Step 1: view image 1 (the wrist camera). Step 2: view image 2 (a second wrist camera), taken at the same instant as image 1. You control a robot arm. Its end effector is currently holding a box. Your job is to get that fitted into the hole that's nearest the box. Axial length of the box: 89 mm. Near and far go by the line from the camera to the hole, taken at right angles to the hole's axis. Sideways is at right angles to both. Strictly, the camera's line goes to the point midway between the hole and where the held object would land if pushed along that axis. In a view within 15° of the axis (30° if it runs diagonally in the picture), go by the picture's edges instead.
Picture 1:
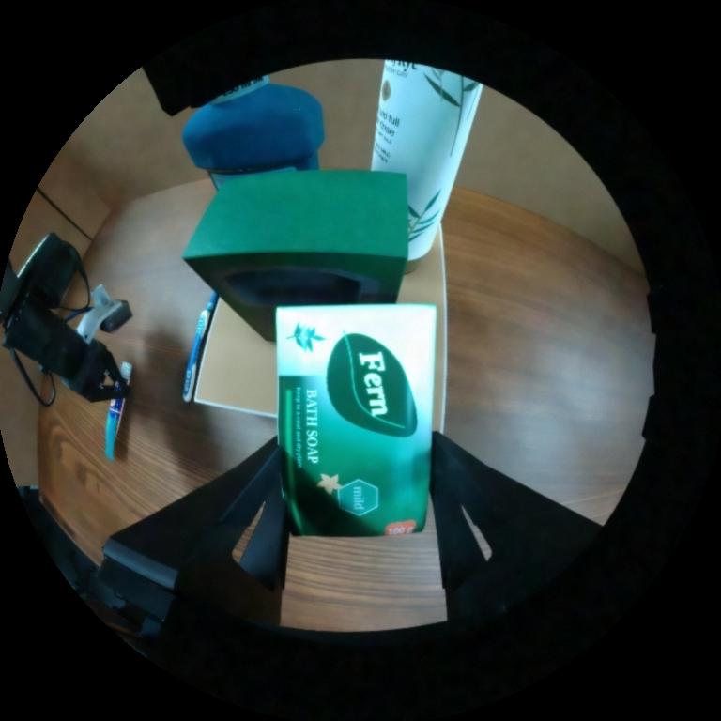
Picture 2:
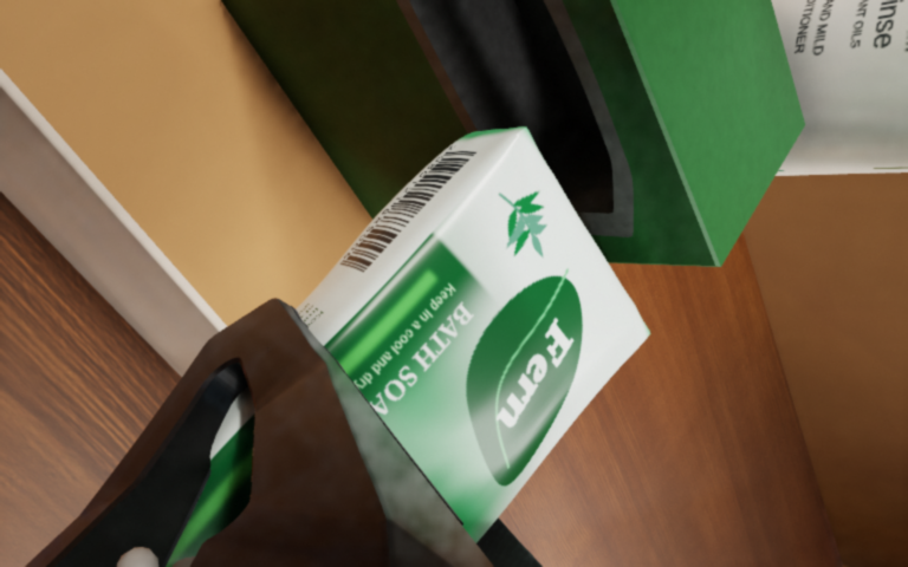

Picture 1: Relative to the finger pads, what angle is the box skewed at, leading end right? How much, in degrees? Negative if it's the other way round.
0

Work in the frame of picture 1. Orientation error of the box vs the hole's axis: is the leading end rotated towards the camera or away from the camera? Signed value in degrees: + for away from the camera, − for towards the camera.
-11

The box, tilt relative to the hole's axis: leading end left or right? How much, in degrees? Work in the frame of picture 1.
Left, 8°

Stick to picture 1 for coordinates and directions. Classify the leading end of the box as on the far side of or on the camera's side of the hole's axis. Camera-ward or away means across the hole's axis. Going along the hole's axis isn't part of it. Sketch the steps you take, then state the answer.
Picture 1: leading end at (357, 308), hole at (293, 290)
Picture 2: leading end at (564, 231), hole at (516, 93)
Let g be the gap along the axis, d the offset away from picture 1's camera, and s the offset to the right in picture 1
s ≈ 25.6 mm
In picture 1 it looks 1.2 mm out along the axis: 0.88 g + 0.46 d - 0.06 s = 1.2
In picture 2 it looks 25.4 mm across the axis (right is positive): -0.59 d + 0.8 s = 25.4
Solving: g = 7.5 mm, d = -8.3 mm
Answer: Camera's side
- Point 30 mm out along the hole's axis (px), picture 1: (279, 361)
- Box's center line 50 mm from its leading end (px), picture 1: (359, 441)
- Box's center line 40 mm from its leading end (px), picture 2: (429, 385)
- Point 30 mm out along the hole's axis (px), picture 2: (418, 193)
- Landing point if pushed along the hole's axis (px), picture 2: (583, 207)
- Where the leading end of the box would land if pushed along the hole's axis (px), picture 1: (359, 291)
